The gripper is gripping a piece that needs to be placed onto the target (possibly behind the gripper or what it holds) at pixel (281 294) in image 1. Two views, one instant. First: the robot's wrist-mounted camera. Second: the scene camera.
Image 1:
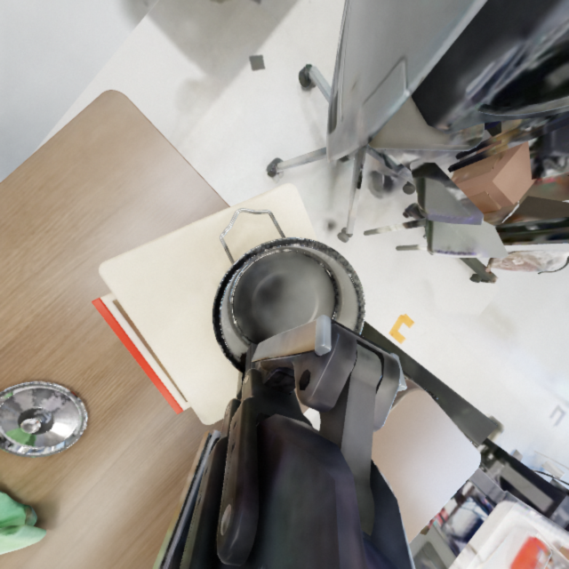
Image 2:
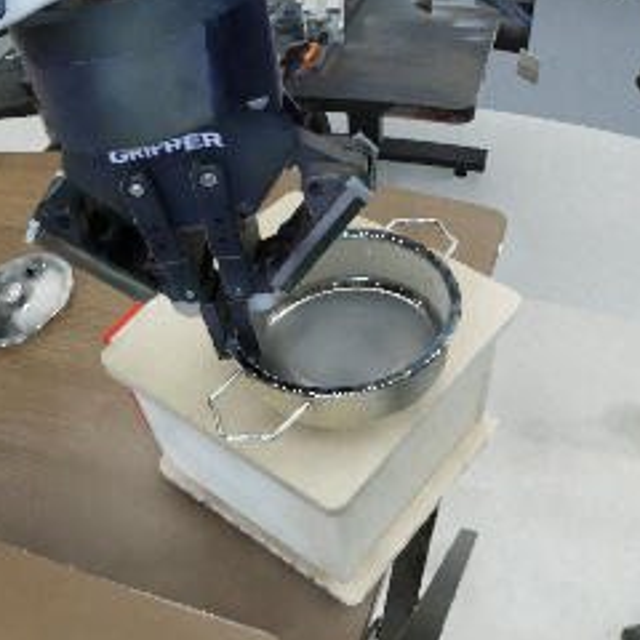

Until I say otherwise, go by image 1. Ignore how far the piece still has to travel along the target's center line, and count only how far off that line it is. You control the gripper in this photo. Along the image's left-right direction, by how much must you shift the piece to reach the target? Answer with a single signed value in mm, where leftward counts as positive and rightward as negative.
+3 mm
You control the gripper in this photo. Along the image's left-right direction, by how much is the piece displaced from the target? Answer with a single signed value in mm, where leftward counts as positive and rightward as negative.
-3 mm
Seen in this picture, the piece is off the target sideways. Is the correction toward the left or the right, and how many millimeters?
Toward the left, 3 mm
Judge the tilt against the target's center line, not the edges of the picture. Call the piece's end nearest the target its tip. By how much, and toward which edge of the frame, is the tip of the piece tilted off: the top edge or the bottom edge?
2° toward the top edge
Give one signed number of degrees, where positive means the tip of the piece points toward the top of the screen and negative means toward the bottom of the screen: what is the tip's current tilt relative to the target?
2
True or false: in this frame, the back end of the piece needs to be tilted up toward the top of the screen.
True
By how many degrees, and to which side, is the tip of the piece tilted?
3° to the right
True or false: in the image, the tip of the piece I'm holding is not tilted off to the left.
True
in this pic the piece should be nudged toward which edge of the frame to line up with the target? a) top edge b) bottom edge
a
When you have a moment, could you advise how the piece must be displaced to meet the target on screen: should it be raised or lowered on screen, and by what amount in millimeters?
Raised, 7 mm
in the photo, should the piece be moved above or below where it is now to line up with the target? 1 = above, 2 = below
1
